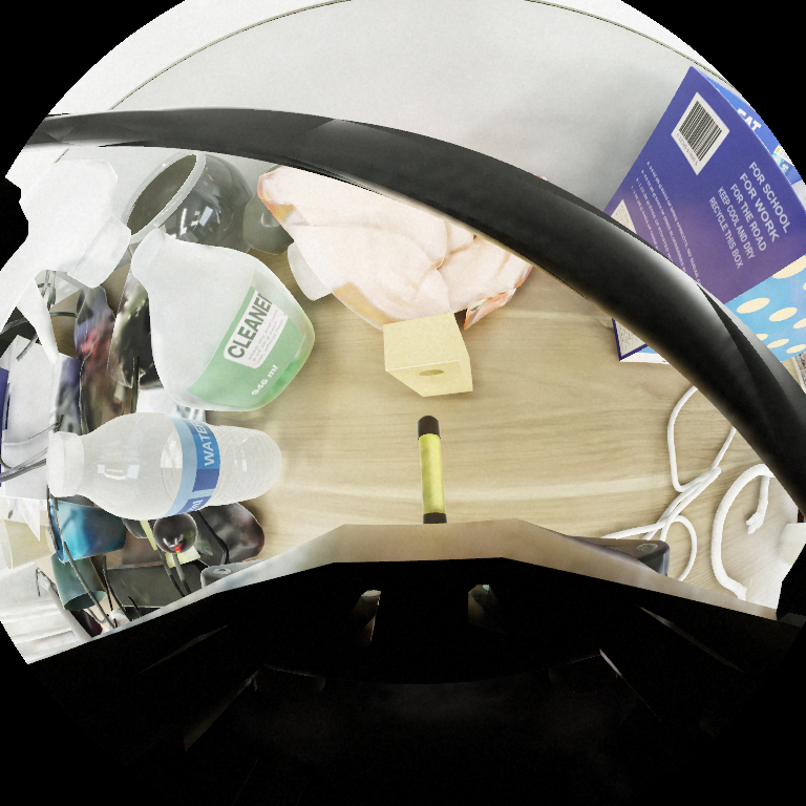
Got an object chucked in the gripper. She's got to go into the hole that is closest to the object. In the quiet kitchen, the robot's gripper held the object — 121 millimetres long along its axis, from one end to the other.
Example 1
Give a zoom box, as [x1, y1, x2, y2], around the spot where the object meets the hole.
[300, 330, 490, 520]
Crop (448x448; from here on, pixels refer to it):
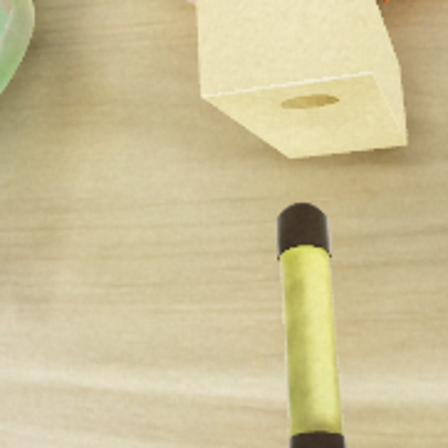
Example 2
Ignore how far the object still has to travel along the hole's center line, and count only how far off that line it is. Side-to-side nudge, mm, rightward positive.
4 mm
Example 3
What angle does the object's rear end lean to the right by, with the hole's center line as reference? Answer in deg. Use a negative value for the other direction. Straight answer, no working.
-2
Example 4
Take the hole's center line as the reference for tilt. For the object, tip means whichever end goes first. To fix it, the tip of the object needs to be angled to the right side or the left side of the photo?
It needs to be angled to the left side.
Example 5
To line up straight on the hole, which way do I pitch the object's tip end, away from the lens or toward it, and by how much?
Toward the lens, 24°
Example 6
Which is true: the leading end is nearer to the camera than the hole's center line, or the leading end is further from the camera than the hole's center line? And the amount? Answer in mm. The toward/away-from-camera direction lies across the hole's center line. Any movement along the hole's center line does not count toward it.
Unclear from this view: somewhere between 6 mm nearer and 5 mm further. I'd look again from closer, or from another side.
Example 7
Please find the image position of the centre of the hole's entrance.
x=308, y=102
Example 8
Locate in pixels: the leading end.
x=300, y=210
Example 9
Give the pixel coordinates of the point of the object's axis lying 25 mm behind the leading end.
x=301, y=299
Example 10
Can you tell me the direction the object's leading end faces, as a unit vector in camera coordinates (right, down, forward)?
[0.02, -0.83, 0.56]
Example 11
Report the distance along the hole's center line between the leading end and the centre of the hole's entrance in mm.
28 mm
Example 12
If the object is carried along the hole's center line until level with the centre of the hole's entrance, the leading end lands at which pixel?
x=292, y=105
